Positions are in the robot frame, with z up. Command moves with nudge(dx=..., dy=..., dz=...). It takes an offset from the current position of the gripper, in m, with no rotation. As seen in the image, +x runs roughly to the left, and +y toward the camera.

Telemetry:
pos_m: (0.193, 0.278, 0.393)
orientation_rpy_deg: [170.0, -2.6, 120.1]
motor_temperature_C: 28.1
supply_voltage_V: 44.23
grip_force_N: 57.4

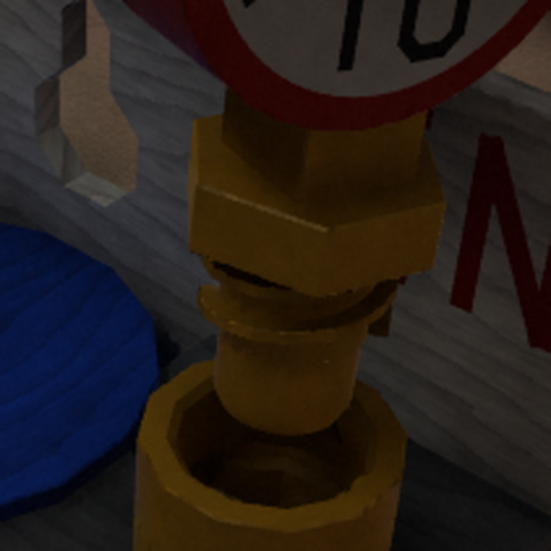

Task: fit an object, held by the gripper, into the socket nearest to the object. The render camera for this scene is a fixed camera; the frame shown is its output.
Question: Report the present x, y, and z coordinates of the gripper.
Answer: (0.193, 0.278, 0.393)

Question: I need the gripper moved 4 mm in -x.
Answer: nudge(dx=-0.004, dy=0.000, dz=0.000)
